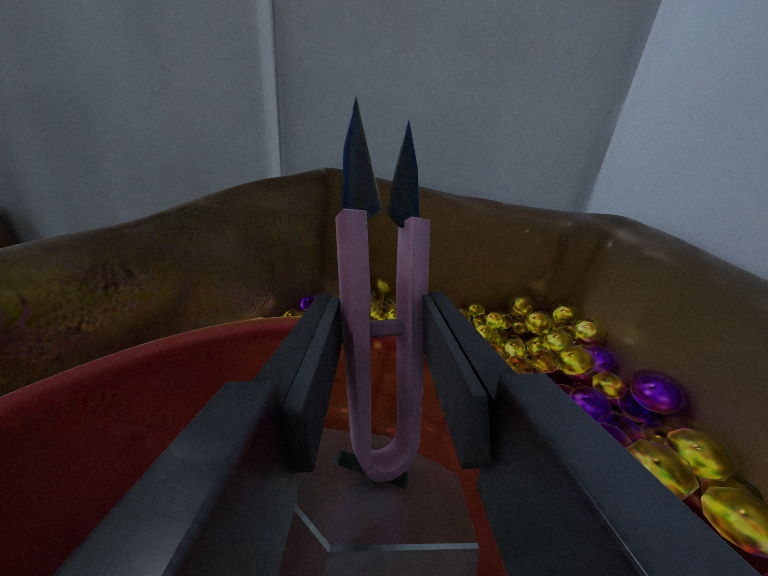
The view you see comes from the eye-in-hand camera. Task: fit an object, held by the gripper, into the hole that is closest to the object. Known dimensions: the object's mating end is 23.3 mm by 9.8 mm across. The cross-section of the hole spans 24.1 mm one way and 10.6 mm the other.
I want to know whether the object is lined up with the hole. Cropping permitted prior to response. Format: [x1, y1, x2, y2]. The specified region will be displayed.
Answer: [190, 206, 560, 576]
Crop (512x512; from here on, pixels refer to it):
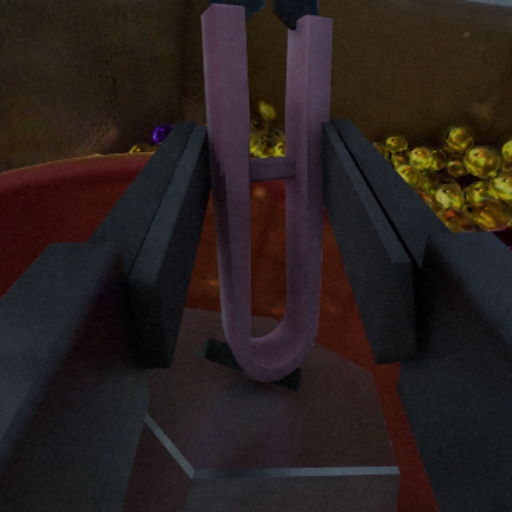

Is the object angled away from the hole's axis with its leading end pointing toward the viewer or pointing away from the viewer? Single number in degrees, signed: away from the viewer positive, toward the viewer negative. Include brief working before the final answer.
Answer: If it were straight, the object would be seen about 68° from end-on
It's seen about 52° from end-on
Its back end leans 68 - 52 = 16° toward the viewer, so its leading end points away from the viewer
=> 16

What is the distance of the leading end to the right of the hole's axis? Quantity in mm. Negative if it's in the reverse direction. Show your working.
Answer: Leading end at (270, 364), hole at (249, 362)
Gap along the axis ≈ 1.8 mm
Pushed straight in, it lands at (268, 374)
Its miss has a component of 21.2 px to the right
Scale that way ≈ 4.51 px/mm
Offset = 21.2 / 4.51 = 4.7 mm
=> 4.7

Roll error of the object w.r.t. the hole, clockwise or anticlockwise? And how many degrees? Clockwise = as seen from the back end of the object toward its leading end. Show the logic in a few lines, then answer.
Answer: Across its leading end, its midline runs from (249, 372) to (290, 357)
Matched to the hole, that would run from (248, 361) to (293, 368)
So it's rolled about 36° anticlockwise
=> 36° anticlockwise

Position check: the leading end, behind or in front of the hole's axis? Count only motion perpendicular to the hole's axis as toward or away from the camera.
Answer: In front

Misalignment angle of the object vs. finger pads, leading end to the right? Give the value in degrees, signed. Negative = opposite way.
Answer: 0

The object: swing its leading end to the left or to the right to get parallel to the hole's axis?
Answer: Left

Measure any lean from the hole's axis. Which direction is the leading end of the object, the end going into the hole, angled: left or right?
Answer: right

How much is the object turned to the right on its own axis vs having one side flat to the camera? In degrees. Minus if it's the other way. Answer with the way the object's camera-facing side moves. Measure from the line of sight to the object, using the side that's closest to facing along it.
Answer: 24

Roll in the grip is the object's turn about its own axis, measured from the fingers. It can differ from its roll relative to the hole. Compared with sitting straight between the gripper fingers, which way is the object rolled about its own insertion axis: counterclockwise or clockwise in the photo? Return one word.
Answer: counterclockwise

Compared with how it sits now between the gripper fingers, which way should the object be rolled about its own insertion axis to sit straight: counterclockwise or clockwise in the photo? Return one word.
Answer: clockwise

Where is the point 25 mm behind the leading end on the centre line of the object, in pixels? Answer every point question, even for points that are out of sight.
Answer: (269, 252)

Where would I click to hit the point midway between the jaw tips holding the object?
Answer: (264, 152)

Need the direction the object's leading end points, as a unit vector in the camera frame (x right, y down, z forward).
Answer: [0.01, 1.00, 0.01]

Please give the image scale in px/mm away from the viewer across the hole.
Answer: 2.1
